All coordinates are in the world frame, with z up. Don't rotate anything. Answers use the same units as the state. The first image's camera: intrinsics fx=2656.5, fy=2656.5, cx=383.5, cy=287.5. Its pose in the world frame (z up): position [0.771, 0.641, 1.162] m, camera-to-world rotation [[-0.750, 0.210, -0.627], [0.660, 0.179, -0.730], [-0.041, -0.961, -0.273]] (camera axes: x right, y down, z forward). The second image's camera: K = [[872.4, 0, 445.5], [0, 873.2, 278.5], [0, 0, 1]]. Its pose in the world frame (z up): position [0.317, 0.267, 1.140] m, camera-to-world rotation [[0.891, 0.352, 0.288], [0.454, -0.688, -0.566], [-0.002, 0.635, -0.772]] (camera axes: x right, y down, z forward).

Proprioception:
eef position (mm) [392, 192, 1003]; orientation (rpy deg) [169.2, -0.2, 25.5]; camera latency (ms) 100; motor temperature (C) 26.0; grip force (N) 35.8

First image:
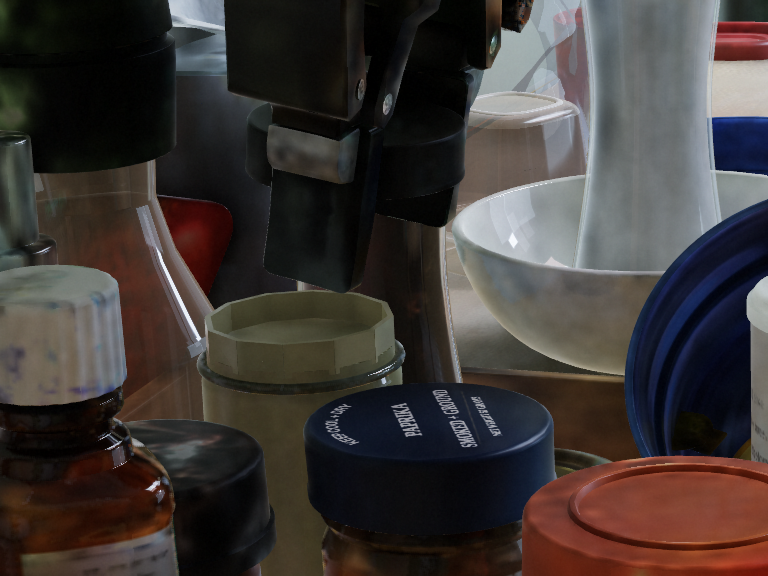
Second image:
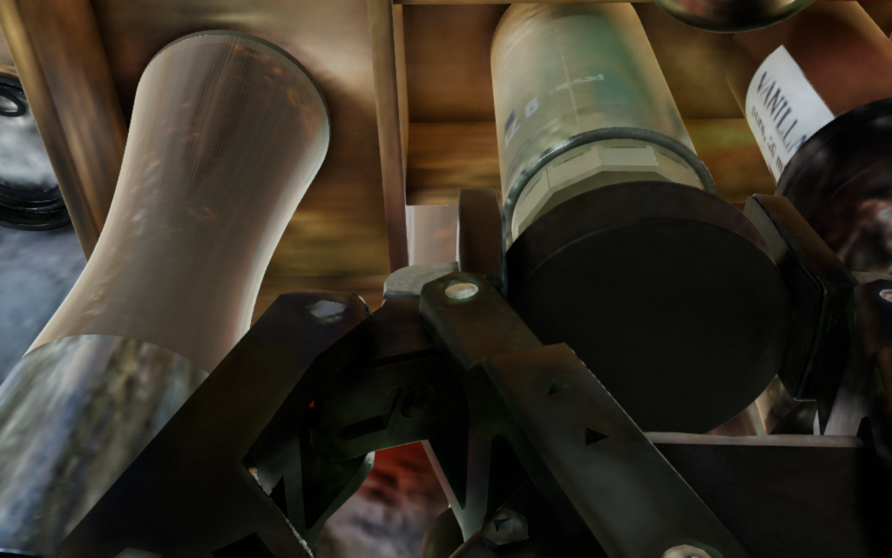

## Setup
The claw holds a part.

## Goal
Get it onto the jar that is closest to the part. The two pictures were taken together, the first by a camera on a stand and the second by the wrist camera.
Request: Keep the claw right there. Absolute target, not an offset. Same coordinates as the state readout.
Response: [392, 192, 1003]
